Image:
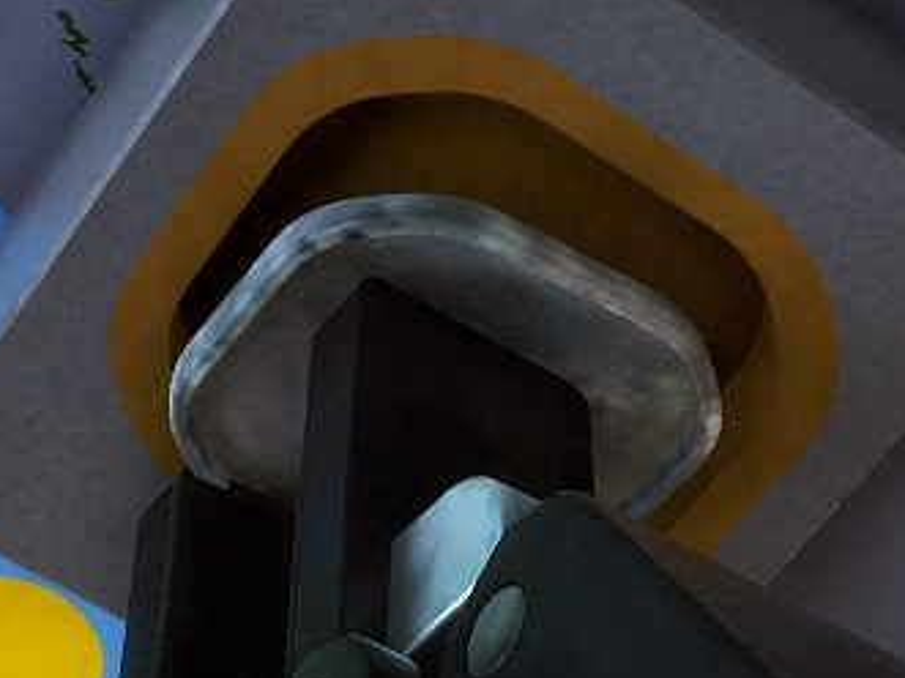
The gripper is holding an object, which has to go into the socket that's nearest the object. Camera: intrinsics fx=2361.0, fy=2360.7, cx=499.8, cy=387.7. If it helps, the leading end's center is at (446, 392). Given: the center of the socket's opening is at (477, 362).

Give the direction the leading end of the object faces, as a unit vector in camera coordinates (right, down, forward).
[-0.08, -0.68, 0.73]
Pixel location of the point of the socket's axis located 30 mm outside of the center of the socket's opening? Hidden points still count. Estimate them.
(494, 582)
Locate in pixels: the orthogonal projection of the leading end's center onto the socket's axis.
(479, 391)
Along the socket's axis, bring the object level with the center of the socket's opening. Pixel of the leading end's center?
(445, 363)
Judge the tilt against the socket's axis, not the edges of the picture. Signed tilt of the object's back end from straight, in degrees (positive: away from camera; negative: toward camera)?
+13°
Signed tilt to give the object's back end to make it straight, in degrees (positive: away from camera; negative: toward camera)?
-13°
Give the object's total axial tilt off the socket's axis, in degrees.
13
